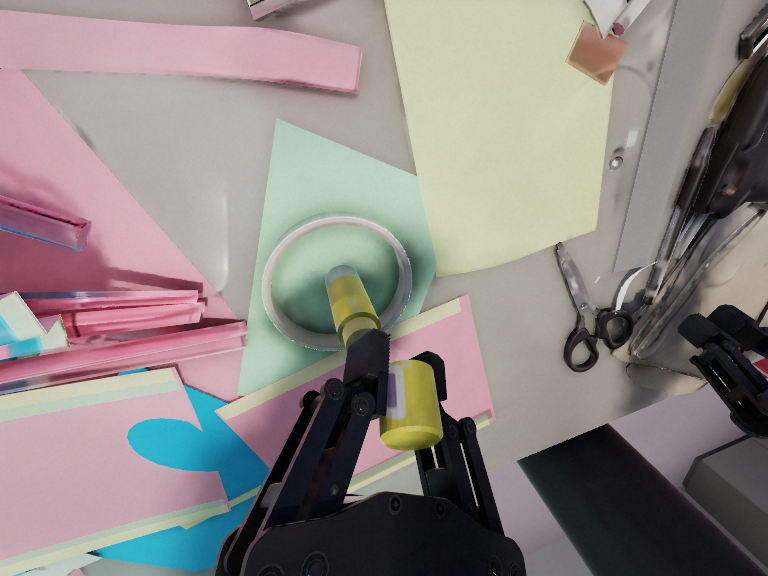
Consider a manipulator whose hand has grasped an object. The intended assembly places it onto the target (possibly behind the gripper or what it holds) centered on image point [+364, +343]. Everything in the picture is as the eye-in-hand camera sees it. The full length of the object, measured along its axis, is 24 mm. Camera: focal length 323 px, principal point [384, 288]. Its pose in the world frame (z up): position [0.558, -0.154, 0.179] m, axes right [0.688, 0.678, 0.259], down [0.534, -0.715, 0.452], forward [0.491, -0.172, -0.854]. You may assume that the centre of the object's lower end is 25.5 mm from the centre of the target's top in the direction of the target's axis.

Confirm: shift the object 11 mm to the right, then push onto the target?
Not yet. That move goes the wrong way. Swing the object's rear end 17 deg to the right and 15 deg nearer to the camera, pivoting on its leading end. Move the object 11 mm to the left. Then slide it straight on.

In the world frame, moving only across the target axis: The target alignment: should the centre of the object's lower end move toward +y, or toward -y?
-y

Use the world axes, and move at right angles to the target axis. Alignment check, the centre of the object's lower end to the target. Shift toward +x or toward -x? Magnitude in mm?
-x, 6 mm

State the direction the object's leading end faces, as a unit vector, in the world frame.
[-0.08, 0.38, -0.92]

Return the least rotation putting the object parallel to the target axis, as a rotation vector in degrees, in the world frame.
[-22, -5, 0]

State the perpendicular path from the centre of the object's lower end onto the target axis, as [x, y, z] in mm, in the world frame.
[-5.5, -9.5, 0.0]
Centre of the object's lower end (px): [405, 374]
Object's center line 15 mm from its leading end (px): [409, 413]
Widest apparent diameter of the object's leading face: 55 px
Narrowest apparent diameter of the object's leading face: 27 px
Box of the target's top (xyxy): [345, 328, 381, 358]
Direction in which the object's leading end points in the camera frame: [-0.04, -0.73, 0.68]
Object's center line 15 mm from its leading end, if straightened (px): [419, 404]
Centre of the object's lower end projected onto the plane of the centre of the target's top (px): [387, 334]
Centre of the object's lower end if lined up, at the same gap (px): [378, 385]
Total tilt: 23 deg
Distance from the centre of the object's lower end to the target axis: 11 mm
